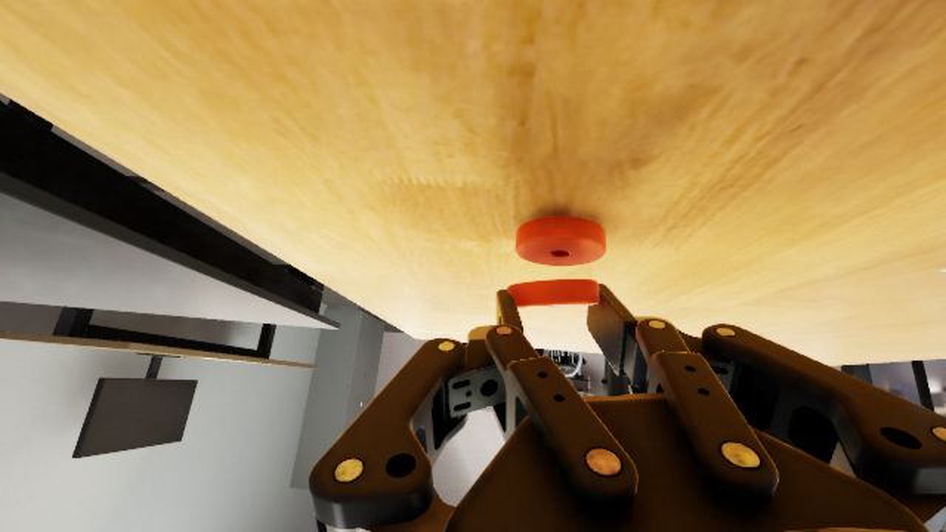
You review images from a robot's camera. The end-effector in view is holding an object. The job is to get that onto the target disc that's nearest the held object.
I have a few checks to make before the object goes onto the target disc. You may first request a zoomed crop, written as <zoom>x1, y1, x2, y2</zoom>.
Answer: <zoom>450, 170, 640, 360</zoom>
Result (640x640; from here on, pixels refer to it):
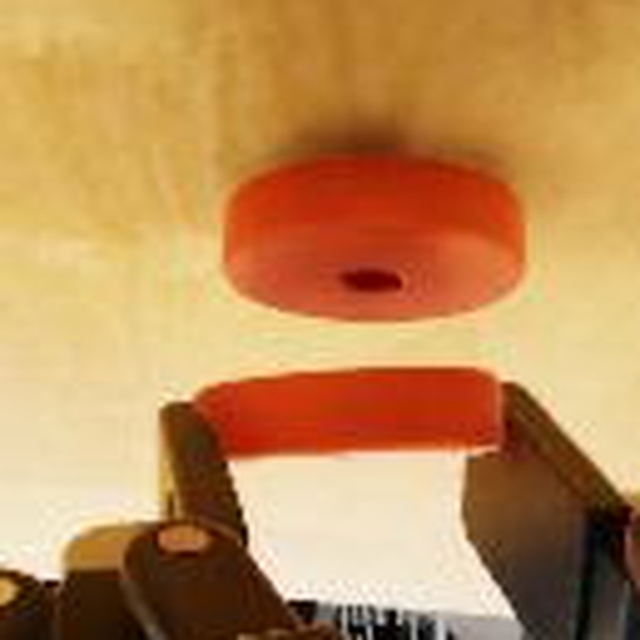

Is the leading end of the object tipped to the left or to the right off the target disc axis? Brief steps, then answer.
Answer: Leading end at (342, 381)
10 mm back along its center line: (348, 461)
If it were straight, that would be at (340, 460)
The difference has a component of 7.8 px to the right
At about 8.27 px/mm, that's 7.8 / 8.27 = 0.9 mm
Its tail end leans asin(0.9 / 10) = 5° that way, so its leading end points to the left
=> left

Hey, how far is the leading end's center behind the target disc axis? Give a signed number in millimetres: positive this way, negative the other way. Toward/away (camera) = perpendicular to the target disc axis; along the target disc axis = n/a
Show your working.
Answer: Leading end at (342, 381), target disc at (369, 281)
Gap along the axis ≈ 12.5 mm
Pushed straight on, it lands at (345, 286)
Its miss has a component of 5.6 px away from the viewer
Scale that way ≈ 2.58 px/mm
Offset = 5.6 / 2.58 = 2.2 mm
=> 2.2

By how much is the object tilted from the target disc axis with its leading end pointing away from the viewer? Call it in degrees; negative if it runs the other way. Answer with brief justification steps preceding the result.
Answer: If it were straight, the object would be seen about 75° from end-on
It's seen about 85° from end-on
Its tail end leans 85 - 75 = 10° away from the viewer, so its leading end points toward the viewer
=> -10

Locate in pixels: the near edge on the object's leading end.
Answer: (344, 367)

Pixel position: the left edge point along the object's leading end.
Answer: (193, 390)

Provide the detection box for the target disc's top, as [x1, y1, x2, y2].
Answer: [220, 227, 526, 325]

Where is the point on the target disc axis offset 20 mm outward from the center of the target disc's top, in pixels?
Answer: (366, 437)

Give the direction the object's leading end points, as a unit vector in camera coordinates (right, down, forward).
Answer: [-0.04, -0.99, 0.14]

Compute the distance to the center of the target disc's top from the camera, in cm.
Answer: 17.0 cm
